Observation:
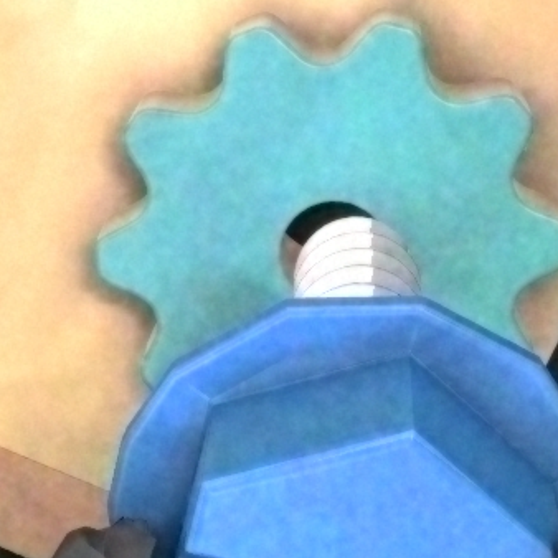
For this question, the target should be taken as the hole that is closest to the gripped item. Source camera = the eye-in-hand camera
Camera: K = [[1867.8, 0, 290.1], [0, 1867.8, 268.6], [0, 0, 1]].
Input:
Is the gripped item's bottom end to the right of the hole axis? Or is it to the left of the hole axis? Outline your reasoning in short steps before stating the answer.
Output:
Leading end at (354, 266), hole at (334, 253)
Gap along the axis ≈ 32.9 mm
Pushed straight in, it lands at (354, 174)
Its miss has a component of 18.3 px to the right
Scale that way ≈ 9.01 px/mm
Offset = 18.3 / 9.01 = 2.0 mm
Final answer: Right
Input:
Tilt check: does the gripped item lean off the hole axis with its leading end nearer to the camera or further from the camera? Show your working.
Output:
If it were straight, the gripped item would be seen about 18° from end-on
It's seen about 22° from end-on
Its tail end leans 22 - 18 = 4° further from the camera, so its leading end points nearer to the camera
Final answer: Nearer
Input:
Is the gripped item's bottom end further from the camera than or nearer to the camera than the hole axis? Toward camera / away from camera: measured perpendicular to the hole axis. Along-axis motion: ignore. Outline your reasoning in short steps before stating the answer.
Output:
Leading end at (354, 266), hole at (334, 253)
Gap along the axis ≈ 32.9 mm
Pushed straight in, it lands at (354, 174)
Its miss has a component of 79.3 px nearer to the camera
Scale that way ≈ 8.65 px/mm
Offset = 79.3 / 8.65 = 9.2 mm
Final answer: Nearer
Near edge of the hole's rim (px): (335, 201)
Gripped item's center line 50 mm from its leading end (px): (354, 541)
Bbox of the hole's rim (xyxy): [281, 202, 387, 303]
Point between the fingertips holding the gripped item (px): (353, 544)
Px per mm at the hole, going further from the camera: 8.5
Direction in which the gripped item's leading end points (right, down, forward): [0.03, -0.38, 0.92]
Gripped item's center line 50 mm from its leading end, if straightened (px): (354, 492)
